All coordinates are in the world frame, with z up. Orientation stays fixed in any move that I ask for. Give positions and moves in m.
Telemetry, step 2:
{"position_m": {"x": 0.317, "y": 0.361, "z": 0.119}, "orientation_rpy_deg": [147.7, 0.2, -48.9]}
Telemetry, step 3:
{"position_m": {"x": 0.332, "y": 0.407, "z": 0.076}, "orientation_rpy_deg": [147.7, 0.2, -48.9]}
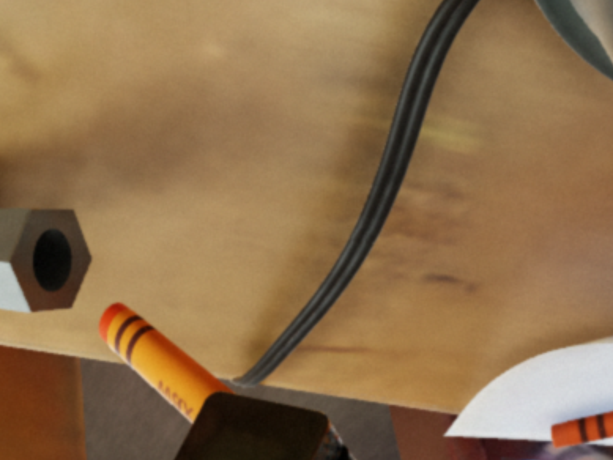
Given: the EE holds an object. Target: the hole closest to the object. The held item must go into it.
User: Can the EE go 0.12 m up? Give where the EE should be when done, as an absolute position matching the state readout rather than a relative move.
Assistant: {"x": 0.332, "y": 0.407, "z": 0.196}
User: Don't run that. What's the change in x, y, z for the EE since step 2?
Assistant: {"x": 0.015, "y": 0.046, "z": -0.043}
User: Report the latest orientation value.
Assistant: [147.7, 0.2, -48.9]
